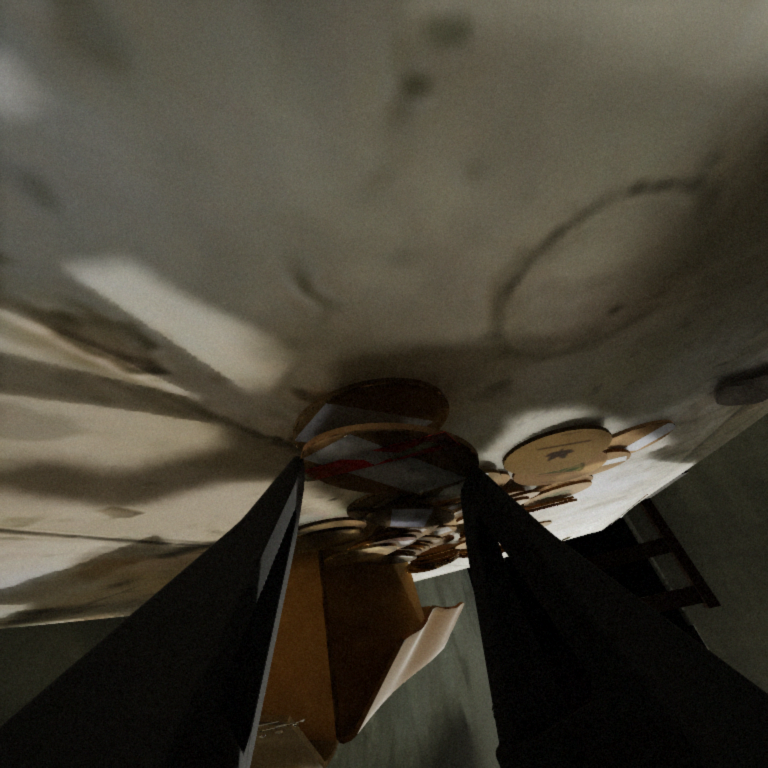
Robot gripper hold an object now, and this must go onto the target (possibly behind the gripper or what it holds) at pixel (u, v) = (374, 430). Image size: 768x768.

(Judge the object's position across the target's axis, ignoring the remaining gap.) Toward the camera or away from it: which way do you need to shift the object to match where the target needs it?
Away
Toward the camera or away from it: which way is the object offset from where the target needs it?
Toward
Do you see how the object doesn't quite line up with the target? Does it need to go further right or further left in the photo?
It needs to go further left.
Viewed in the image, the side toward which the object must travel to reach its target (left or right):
Left
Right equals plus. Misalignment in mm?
2.6 mm
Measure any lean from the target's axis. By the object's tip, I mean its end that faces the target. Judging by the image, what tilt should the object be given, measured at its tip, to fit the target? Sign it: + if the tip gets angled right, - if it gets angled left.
-13°
